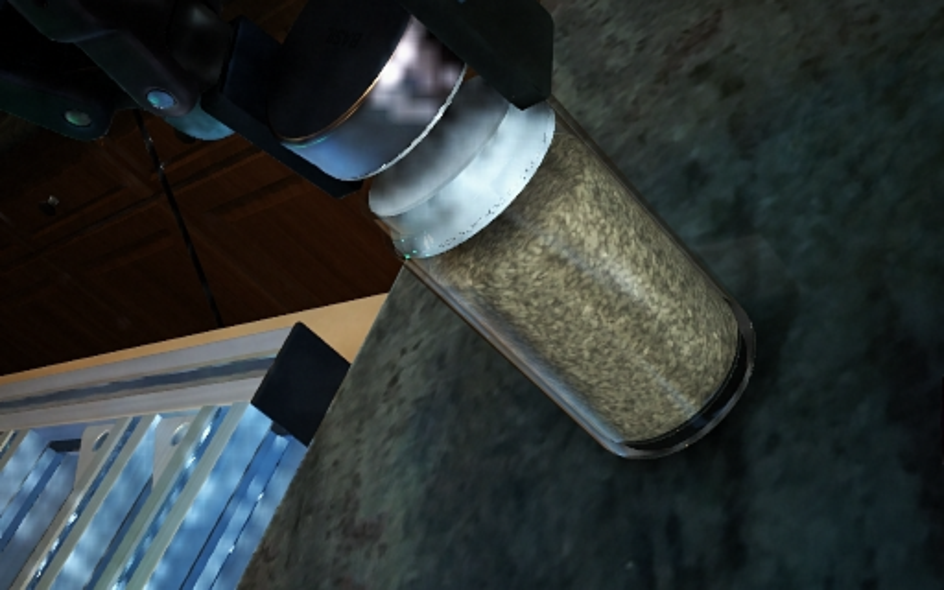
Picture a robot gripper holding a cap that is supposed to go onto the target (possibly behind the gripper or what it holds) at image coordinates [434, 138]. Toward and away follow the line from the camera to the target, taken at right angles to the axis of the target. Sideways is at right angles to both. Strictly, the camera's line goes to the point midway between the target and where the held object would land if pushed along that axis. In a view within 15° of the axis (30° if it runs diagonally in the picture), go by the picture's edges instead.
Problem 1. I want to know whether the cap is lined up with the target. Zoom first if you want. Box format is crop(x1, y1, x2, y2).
crop(260, 0, 620, 360)
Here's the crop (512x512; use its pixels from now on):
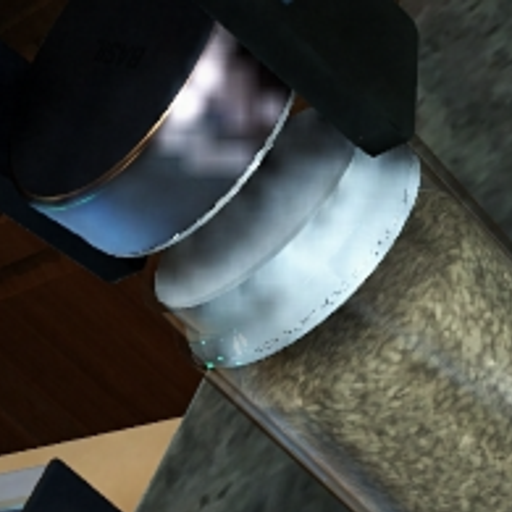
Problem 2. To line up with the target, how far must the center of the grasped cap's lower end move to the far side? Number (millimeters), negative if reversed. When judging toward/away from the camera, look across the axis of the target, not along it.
-8.3
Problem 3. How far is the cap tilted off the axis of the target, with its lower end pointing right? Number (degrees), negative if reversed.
10
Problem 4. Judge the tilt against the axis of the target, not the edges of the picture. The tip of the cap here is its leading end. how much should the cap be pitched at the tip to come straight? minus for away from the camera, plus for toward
+12°
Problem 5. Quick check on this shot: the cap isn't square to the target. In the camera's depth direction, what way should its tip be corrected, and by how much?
Toward the camera, 12°
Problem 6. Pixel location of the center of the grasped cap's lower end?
(191, 111)
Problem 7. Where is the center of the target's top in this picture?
(248, 197)
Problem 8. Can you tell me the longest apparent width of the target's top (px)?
301
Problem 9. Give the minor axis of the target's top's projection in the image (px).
108
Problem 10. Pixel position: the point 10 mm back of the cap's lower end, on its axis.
(135, 72)
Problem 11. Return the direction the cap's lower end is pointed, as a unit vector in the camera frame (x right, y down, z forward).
[0.68, 0.39, 0.62]
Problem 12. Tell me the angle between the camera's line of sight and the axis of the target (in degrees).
69
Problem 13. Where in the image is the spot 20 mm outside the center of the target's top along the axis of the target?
(145, 91)
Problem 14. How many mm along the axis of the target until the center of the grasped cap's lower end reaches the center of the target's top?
11.3 mm
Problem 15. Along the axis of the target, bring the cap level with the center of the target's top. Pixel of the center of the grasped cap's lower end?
(246, 169)
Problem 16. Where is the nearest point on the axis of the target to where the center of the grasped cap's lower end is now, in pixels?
(191, 138)
